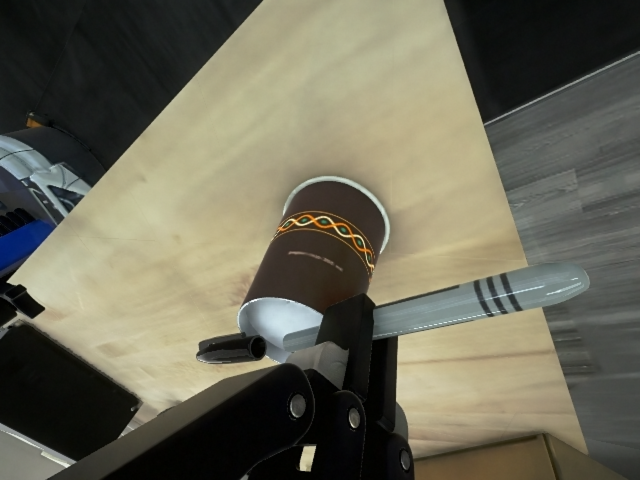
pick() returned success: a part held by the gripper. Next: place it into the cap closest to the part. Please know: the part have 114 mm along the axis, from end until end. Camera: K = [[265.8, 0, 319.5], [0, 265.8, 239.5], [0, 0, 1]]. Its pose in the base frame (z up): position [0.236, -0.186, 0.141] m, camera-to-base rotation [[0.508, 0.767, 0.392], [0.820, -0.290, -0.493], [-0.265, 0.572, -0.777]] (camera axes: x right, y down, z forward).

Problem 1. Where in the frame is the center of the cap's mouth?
(258, 347)
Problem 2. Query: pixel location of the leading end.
(289, 342)
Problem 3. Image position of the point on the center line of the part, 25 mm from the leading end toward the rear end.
(325, 334)
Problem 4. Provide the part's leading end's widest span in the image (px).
19
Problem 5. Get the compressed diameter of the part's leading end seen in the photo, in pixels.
14
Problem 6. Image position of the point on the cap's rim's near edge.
(250, 348)
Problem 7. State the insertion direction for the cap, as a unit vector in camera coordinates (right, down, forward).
[-0.82, 0.30, 0.48]
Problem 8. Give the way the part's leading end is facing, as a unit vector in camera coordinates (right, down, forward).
[-0.71, 0.38, 0.59]
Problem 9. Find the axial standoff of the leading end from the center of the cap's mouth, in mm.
19.7
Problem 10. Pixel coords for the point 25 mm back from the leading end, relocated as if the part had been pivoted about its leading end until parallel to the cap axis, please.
(331, 336)
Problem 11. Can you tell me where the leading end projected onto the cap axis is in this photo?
(286, 343)
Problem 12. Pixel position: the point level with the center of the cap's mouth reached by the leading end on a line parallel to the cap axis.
(261, 346)
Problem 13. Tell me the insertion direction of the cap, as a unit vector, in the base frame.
[0.00, -1.00, 0.01]
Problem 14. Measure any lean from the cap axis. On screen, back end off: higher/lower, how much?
Higher, 3°
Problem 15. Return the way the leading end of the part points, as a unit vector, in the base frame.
[0.16, -0.99, -0.06]
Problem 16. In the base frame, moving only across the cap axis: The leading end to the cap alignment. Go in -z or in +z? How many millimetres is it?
1.6 mm +z
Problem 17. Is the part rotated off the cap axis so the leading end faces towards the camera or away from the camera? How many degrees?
10° away
